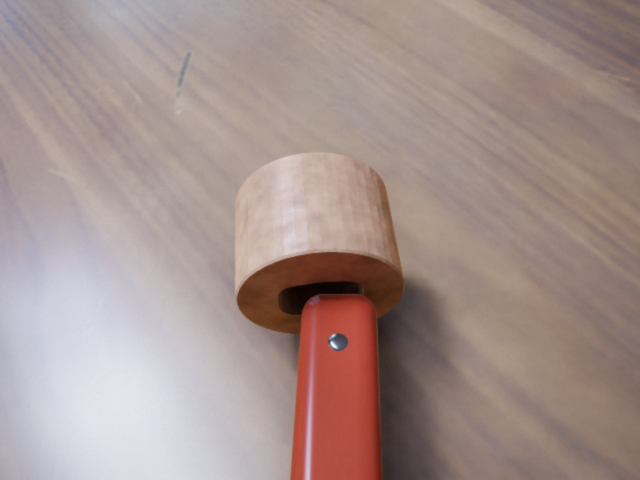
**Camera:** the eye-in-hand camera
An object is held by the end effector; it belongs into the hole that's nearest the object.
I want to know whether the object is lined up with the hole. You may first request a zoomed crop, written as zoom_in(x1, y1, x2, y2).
zoom_in(200, 220, 460, 480)
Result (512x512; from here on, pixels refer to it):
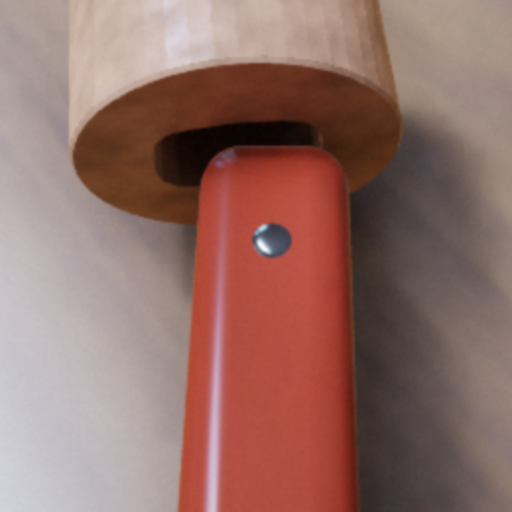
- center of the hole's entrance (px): (237, 154)
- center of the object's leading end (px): (275, 158)
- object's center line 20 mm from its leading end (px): (272, 316)
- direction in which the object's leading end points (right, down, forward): [0.04, -0.77, 0.64]
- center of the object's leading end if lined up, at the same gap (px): (238, 163)
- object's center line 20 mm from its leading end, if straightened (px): (294, 321)
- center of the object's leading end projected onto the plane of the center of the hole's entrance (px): (274, 149)
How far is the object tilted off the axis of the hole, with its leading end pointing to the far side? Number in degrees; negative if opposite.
5
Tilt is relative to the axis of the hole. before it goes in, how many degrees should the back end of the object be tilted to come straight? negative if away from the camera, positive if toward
-5°
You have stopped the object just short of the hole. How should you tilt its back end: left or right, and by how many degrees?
Right, 7°
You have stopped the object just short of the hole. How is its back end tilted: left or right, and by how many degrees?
Left, 7°
